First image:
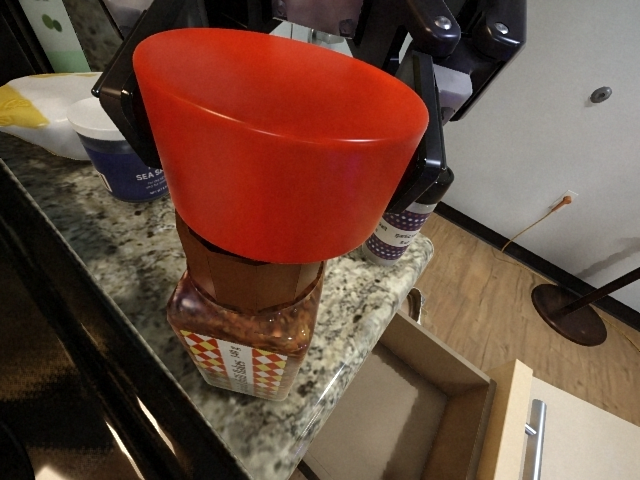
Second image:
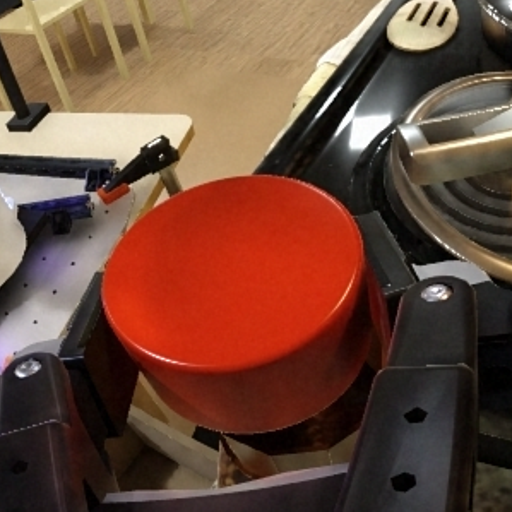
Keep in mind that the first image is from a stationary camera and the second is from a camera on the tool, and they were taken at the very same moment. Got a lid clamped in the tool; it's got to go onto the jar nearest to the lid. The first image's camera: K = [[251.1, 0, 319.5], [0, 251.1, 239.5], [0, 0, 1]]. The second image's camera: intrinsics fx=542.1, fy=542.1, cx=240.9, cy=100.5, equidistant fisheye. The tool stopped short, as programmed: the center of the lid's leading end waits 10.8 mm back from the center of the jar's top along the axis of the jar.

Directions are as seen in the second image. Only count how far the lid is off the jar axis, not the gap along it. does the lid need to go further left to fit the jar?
no
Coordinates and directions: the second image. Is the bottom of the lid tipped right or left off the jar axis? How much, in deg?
Right, 1°
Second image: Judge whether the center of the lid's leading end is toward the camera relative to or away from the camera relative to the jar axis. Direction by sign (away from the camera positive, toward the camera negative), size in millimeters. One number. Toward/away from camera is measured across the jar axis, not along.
5
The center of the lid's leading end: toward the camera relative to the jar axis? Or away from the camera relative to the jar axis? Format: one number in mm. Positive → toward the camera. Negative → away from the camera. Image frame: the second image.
-5
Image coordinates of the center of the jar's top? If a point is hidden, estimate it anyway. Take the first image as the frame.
(259, 202)
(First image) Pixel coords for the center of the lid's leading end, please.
(283, 187)
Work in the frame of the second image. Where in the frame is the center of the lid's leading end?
(255, 334)
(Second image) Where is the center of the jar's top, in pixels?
(294, 366)
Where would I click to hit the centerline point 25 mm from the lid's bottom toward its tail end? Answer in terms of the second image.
(230, 268)
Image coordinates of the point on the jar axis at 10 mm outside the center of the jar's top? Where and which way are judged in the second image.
(288, 345)
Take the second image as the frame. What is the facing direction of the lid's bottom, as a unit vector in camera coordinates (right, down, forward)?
[0.22, 0.83, 0.51]
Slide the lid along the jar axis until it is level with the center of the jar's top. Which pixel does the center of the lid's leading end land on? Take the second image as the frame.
(263, 357)
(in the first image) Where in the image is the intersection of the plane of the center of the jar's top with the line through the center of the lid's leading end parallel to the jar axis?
(280, 215)
